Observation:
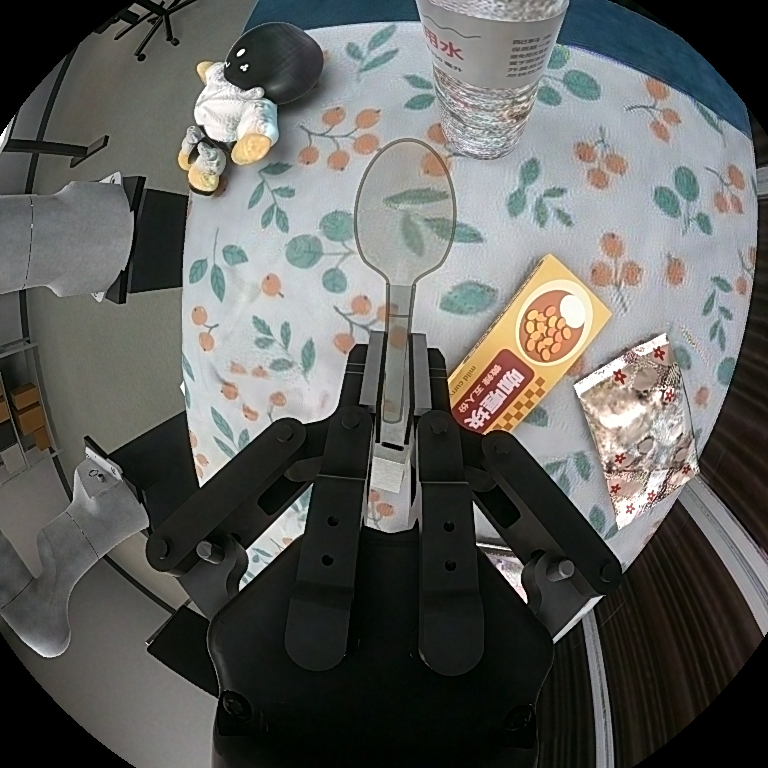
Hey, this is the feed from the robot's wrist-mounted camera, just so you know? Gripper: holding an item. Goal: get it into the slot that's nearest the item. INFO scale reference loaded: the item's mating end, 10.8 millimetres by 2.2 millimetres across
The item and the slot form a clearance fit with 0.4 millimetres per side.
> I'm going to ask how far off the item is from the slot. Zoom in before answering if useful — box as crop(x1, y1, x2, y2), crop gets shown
crop(320, 360, 420, 460)
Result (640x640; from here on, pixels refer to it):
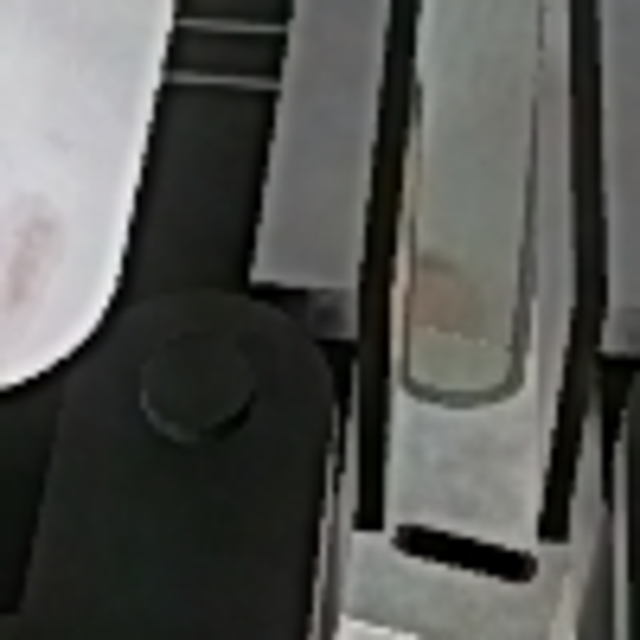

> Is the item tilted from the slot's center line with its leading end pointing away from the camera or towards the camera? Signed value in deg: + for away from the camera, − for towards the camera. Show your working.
If it were straight, the item would be seen about 33° from end-on
It's seen about 31° from end-on
Its back end leans 33 - 31 = 2° towards the camera, so its leading end points away from the camera
=> 2

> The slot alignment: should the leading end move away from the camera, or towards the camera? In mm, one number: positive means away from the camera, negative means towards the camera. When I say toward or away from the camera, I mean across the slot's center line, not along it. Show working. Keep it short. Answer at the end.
Leading end at (456, 403), slot at (465, 553)
Gap along the axis ≈ 29.3 mm
Pushed straight in, it lands at (441, 568)
Its miss has a component of 17.9 px towards the camera
Scale that way ≈ 9.21 px/mm
Offset = 17.9 / 9.21 = 1.9 mm
=> 1.9

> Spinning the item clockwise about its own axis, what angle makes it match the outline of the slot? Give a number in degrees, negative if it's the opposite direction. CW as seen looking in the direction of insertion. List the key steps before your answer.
Across its leading end, its midline runs from (409, 401) to (503, 406)
Matched to the slot, that would run from (411, 392) to (502, 415)
So it's rolled about 13° counterclockwise
=> 13

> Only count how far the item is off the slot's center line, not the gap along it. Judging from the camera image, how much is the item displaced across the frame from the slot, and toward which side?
2.1 mm toward the left
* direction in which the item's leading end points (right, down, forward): [-0.02, 0.62, 0.79]
